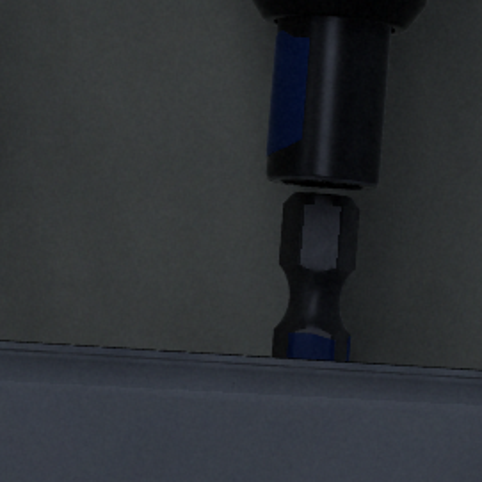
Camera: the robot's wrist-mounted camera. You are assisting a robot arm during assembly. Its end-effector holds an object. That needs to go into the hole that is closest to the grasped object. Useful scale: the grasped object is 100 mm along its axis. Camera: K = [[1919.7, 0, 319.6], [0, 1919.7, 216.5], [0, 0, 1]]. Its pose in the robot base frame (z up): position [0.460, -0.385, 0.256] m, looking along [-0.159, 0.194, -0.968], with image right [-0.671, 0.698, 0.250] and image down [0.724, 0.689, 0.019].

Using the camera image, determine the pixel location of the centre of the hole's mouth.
(322,184)

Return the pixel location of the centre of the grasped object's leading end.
(322,194)

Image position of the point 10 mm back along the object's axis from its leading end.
(314,302)

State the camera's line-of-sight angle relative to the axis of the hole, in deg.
86

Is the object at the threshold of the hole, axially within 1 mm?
yes

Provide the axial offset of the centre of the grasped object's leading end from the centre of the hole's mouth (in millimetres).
0.7

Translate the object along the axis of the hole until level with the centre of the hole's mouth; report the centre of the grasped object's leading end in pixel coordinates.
(323,187)

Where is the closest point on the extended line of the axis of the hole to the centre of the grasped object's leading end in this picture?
(321,191)

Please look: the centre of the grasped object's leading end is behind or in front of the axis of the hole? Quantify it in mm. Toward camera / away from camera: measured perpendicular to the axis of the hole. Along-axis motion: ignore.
Can't tell exactly from this view: probably between 1.0 mm in front and 10.0 mm behind. A closer look or another angle would help.

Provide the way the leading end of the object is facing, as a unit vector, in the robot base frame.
[-0.78, -0.63, -0.03]

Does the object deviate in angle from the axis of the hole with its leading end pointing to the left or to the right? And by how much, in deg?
0°

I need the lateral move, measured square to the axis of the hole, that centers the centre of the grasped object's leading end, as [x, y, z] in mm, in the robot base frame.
[0.7, -1.2, 4.7]

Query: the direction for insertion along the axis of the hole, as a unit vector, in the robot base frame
[-0.78, -0.62, -0.04]
